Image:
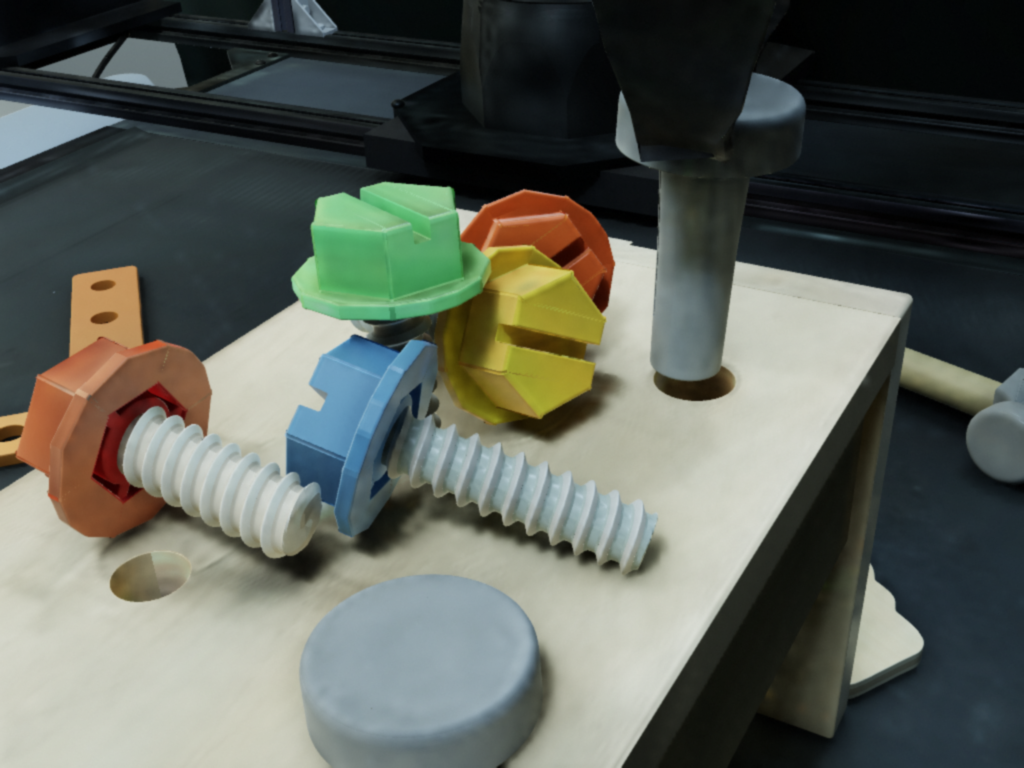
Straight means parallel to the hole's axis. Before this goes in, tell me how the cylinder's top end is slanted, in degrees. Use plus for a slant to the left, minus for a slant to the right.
-3°
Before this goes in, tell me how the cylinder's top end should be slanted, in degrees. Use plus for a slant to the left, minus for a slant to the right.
+3°
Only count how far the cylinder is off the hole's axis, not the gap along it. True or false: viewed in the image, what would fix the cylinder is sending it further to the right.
True
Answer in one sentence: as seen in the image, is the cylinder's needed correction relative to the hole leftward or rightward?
Its needed correction is rightward.
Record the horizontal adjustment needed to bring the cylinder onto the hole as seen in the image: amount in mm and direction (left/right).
2 mm right
